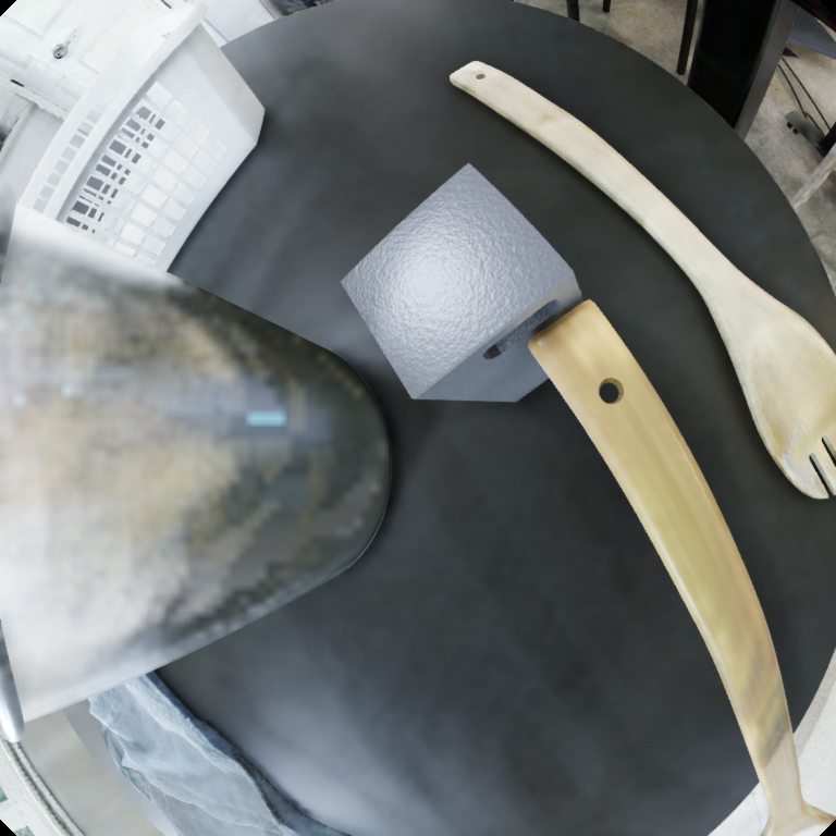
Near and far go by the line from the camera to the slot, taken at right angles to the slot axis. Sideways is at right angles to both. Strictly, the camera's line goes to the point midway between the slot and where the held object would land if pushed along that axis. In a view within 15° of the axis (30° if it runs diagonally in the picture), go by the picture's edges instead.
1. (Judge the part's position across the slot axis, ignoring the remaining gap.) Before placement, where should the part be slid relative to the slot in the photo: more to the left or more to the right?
It should be slid more to the left.
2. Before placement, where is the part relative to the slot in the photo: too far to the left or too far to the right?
It's too far to the right.
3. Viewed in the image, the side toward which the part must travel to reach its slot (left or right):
Left
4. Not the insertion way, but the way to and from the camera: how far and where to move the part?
7.2 mm closer to the camera
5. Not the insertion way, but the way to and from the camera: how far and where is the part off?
7.2 mm too far from the camera
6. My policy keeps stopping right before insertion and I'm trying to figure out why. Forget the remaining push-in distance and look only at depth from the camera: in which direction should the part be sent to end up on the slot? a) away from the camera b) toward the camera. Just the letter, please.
b
